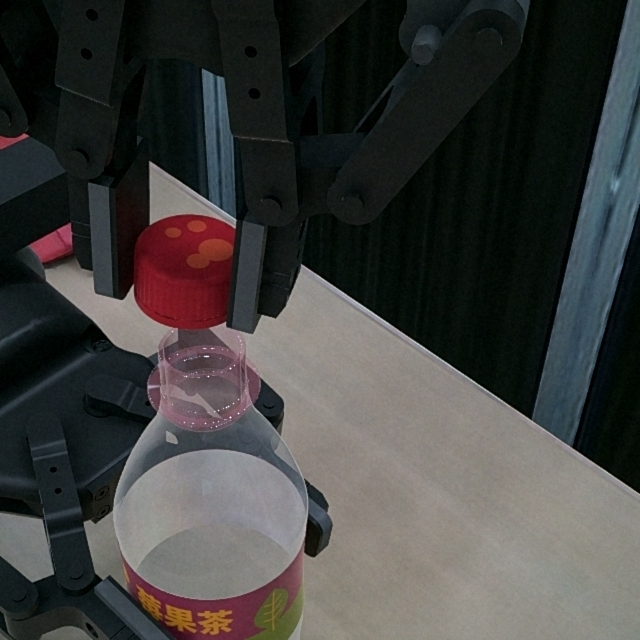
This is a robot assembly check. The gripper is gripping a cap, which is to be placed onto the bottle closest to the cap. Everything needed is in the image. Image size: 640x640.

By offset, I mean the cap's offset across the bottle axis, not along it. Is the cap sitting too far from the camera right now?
No

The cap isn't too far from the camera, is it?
No, it isn't.

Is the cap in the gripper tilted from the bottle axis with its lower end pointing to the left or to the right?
left

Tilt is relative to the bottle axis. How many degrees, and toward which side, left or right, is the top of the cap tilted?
5.5 degrees, right
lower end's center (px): (190, 292)
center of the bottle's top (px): (201, 346)
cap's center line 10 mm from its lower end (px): (191, 263)
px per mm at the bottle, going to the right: 3.6
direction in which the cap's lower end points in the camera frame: [-0.11, 0.73, 0.67]
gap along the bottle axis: 24.1 mm
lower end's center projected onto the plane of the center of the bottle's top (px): (196, 358)
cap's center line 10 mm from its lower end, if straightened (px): (187, 262)
